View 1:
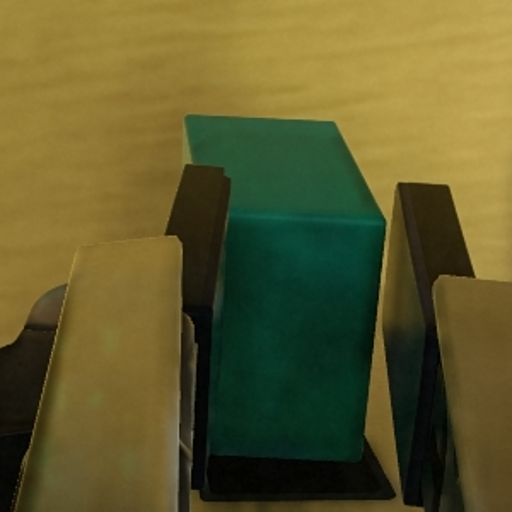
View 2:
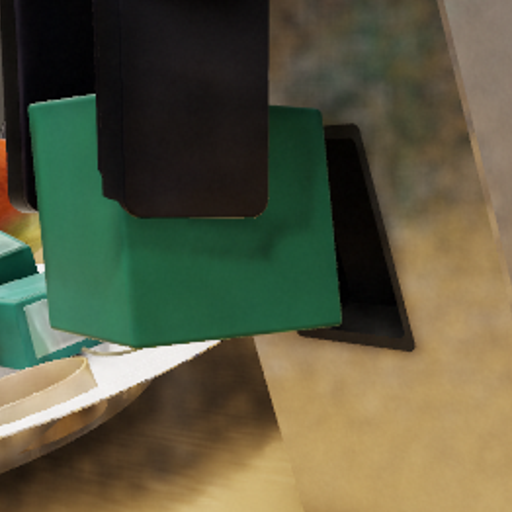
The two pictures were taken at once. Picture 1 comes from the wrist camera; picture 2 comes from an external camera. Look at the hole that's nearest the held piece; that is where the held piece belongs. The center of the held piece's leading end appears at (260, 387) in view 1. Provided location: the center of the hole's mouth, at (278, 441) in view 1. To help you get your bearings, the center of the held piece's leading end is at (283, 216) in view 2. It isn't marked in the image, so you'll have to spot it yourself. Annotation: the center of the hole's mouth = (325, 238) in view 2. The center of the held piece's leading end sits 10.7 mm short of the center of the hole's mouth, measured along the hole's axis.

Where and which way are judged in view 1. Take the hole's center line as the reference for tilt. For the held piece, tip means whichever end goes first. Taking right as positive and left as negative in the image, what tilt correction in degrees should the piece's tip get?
3°

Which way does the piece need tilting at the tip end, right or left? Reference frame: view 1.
Right

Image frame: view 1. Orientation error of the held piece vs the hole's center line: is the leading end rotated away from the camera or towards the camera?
Away

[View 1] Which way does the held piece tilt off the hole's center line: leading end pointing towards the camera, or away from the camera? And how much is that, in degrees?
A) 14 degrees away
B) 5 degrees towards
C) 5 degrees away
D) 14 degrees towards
A

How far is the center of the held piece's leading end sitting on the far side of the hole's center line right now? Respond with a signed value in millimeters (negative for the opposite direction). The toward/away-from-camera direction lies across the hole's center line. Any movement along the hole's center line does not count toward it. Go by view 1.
-5.9

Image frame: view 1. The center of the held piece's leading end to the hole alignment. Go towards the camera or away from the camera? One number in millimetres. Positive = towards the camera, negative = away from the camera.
-5.9

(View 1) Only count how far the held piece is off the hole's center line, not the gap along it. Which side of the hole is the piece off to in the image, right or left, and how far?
Left, 2.3 mm
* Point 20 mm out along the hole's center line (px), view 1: (274, 309)
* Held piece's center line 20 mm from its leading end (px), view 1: (265, 261)
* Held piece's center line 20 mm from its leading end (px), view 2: (173, 213)
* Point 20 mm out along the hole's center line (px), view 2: (236, 269)
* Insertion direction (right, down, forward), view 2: [0.68, -0.31, 0.67]
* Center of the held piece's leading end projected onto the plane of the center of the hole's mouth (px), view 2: (329, 201)
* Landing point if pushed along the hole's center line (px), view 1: (263, 460)

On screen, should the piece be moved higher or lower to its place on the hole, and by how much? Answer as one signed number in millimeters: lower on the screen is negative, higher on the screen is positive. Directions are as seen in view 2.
-5.3 mm

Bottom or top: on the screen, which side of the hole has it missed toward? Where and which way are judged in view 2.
top

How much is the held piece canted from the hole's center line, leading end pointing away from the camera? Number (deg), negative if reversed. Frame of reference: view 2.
-1
